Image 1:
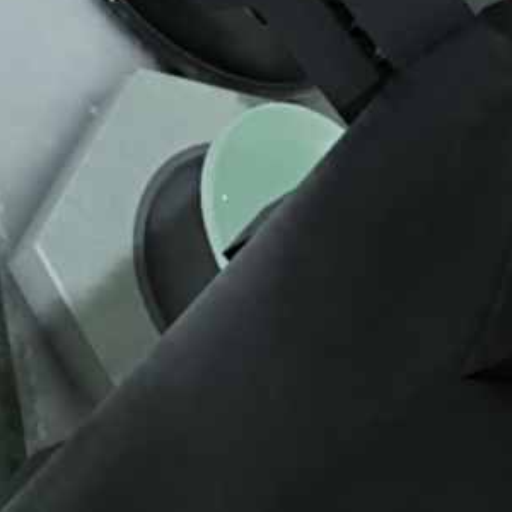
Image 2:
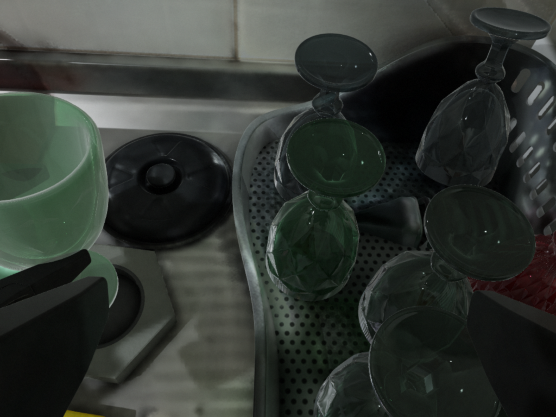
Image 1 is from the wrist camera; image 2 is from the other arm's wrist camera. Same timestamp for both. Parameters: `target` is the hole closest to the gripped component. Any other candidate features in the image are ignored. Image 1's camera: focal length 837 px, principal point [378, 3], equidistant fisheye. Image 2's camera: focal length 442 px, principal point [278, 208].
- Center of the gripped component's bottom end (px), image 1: [311, 234]
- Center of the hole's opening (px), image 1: [254, 268]
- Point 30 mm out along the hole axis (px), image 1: [326, 234]
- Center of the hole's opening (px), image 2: [98, 304]
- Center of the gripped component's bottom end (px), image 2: [73, 288]
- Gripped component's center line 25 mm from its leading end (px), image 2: [66, 272]
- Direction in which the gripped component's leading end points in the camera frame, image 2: [-0.15, 0.61, 0.78]
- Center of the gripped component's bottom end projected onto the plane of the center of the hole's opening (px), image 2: [86, 305]
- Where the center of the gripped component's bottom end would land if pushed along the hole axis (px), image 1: [228, 274]
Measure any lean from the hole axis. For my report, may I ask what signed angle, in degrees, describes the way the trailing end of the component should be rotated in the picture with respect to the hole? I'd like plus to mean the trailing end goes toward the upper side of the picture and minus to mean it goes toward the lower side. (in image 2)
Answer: -4.5°
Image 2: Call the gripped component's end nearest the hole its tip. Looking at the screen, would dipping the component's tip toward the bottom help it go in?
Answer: No
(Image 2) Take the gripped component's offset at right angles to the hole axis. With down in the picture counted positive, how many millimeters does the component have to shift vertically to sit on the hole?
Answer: -1 mm
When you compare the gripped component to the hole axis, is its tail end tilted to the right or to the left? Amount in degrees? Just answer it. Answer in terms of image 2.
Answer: 5.3 degrees right
